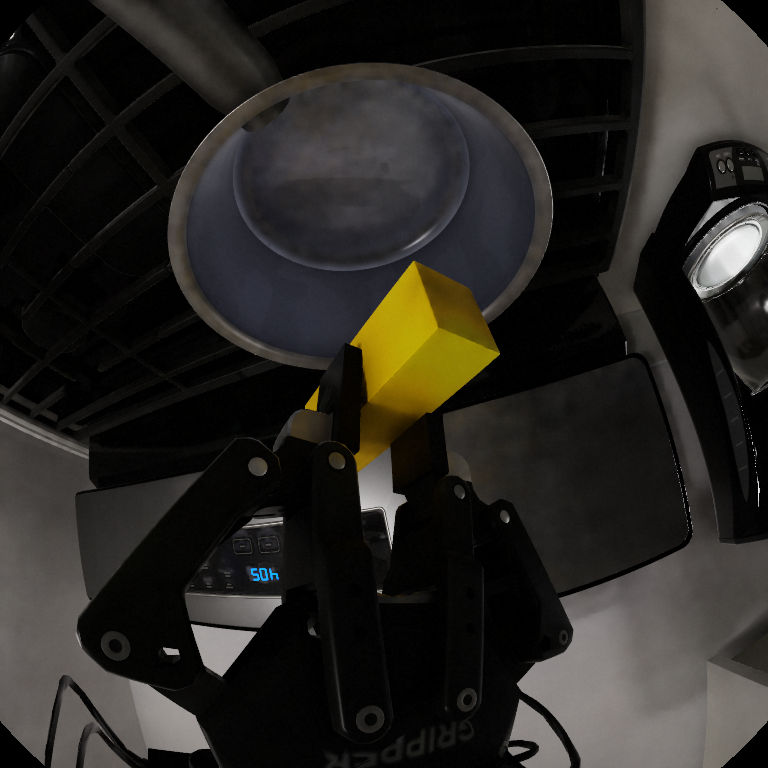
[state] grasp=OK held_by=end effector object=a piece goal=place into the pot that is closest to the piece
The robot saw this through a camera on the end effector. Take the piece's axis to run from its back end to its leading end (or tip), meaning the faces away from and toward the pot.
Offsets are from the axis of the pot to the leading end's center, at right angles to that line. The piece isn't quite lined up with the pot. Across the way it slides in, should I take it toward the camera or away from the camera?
toward

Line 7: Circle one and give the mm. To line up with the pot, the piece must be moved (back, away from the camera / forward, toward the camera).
Forward, toward the camera, 14.3 mm

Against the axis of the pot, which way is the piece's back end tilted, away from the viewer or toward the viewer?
Toward

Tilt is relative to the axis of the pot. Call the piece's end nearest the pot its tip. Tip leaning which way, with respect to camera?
Away from the camera.
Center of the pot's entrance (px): [367, 264]
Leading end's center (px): [375, 354]
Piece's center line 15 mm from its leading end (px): [380, 387]
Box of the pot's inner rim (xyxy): [175, 75, 544, 366]
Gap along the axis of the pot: 33.5 mm
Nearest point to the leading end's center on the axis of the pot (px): [379, 330]
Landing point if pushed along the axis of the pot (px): [364, 290]
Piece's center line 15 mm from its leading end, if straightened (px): [381, 390]
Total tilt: 7.3 degrees
